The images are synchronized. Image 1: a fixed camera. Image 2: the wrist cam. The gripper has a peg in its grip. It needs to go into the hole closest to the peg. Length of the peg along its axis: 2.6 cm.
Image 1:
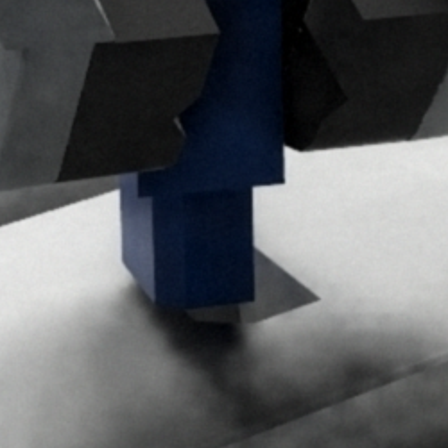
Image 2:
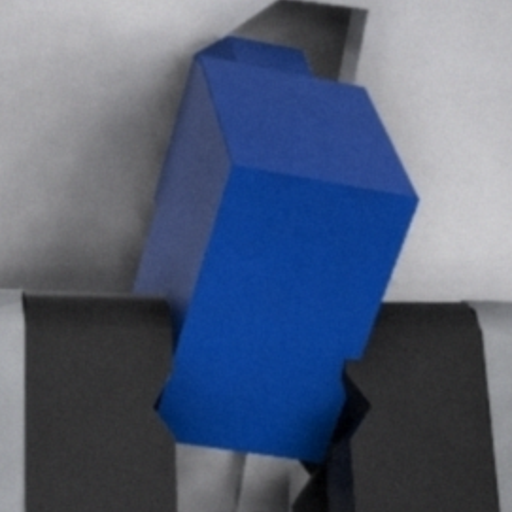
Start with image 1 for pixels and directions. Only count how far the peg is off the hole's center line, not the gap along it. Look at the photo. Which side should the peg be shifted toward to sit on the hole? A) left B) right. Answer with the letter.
B

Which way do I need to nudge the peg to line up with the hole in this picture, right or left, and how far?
Right, 3.3 mm

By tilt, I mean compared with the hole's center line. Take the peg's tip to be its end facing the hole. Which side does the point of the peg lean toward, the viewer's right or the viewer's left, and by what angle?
The viewer's left, 7°

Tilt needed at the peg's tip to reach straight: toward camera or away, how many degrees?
Away, 9°

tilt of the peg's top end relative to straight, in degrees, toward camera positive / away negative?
-9°

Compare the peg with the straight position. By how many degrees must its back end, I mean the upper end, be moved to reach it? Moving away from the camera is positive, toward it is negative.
-9°

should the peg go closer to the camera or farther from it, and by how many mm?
farther from the camera, 3.2 mm

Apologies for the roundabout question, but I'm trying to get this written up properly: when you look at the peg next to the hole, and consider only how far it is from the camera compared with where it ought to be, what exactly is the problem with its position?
It's too close to the camera

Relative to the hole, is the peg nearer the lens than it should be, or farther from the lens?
Nearer
